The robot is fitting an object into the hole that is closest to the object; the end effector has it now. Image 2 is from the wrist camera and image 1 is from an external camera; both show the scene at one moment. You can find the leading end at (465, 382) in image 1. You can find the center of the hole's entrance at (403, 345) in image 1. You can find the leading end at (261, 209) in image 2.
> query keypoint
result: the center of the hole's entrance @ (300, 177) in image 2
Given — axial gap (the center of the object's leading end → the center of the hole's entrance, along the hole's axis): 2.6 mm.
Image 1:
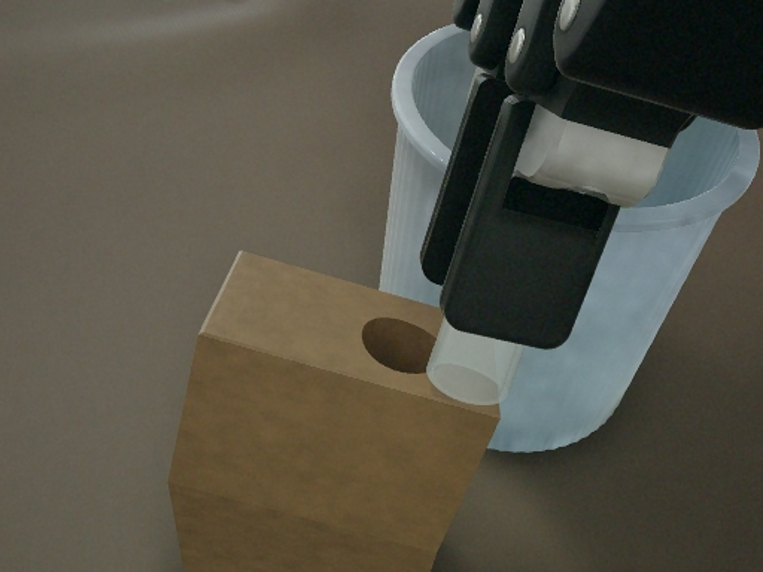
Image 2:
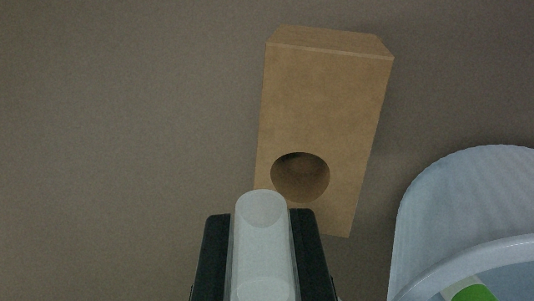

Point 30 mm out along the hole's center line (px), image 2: (292, 248)
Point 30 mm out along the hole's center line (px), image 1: (452, 212)
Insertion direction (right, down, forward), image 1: [-0.28, 0.82, 0.50]
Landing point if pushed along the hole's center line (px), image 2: (262, 204)
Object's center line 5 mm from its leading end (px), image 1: (474, 359)

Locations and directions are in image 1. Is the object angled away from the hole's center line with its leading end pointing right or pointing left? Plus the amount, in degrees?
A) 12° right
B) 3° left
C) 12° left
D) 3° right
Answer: D

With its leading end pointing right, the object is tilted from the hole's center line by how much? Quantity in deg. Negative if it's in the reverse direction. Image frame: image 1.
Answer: 3
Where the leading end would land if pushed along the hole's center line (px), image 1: (461, 393)

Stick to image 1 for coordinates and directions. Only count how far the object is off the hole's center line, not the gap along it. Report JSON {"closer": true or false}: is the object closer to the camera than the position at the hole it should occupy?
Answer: {"closer": true}
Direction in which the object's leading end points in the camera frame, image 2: [-0.03, -0.44, 0.90]

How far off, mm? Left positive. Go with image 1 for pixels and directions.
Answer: -13.7 mm

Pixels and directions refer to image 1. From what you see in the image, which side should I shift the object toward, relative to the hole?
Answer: The left
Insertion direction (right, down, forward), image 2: [0.14, -0.44, 0.88]

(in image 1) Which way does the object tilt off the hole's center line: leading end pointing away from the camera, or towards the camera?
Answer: Towards

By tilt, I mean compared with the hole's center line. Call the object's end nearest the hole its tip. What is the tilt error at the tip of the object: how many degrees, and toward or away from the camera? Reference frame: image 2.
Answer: 2° away from the camera

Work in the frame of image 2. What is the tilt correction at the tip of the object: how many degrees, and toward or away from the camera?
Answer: 2° toward the camera
